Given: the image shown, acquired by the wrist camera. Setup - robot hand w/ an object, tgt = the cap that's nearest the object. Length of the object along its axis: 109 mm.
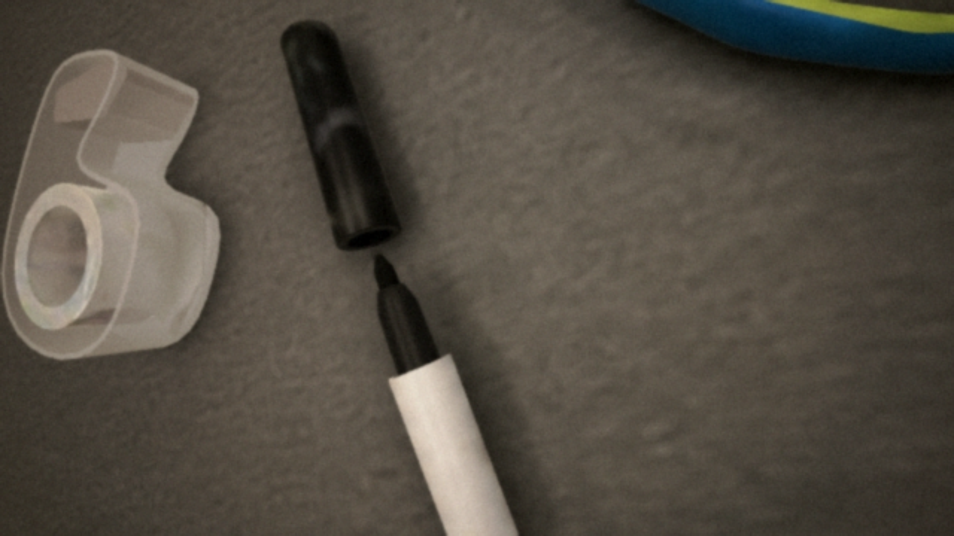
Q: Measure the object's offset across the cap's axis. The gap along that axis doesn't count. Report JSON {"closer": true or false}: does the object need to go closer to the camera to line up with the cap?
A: {"closer": false}
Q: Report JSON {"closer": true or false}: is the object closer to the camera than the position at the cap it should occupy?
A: {"closer": true}
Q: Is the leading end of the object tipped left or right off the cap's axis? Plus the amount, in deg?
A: Left, 3.3°
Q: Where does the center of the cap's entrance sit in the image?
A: (370, 238)
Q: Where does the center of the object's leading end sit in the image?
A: (378, 255)
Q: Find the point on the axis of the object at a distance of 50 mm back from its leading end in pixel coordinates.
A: (476, 507)
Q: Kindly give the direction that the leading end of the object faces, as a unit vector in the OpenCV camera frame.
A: [-0.38, -0.91, 0.13]
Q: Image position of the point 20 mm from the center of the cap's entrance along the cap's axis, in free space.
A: (398, 326)
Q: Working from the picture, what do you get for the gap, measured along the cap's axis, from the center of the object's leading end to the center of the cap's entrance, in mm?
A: 6.2 mm
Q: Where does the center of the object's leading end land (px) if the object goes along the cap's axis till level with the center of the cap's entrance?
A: (368, 226)
